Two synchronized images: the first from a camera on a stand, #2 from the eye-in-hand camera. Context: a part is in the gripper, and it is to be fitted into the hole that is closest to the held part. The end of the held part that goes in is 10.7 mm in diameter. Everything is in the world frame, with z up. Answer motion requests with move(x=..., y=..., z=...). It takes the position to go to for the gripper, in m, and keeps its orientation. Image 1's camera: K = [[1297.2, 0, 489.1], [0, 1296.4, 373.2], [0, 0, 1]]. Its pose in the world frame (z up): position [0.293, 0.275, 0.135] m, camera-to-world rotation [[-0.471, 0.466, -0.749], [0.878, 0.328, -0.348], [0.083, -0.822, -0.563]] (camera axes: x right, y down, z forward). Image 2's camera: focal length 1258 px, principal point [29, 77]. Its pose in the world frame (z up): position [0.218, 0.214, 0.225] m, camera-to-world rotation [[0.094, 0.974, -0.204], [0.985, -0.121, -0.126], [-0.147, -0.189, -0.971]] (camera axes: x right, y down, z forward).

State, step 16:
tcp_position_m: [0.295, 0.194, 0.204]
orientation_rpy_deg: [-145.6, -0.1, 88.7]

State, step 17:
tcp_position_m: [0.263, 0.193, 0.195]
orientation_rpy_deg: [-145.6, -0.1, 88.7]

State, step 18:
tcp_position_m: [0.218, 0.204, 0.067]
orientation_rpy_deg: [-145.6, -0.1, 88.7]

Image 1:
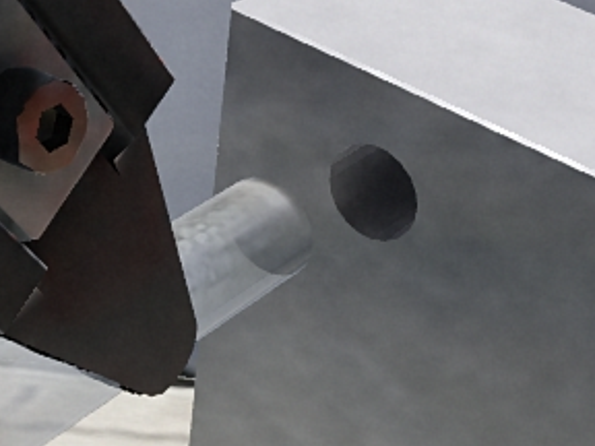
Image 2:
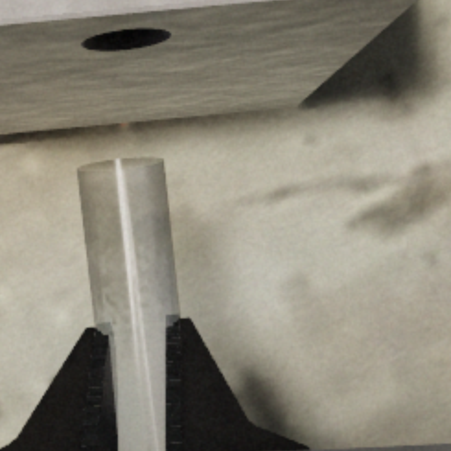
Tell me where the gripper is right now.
[0.218, 0.204, 0.067]
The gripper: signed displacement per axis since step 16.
[-0.077, 0.010, -0.137]
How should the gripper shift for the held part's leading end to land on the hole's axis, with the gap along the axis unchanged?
move(x=0.218, y=0.206, z=0.065)
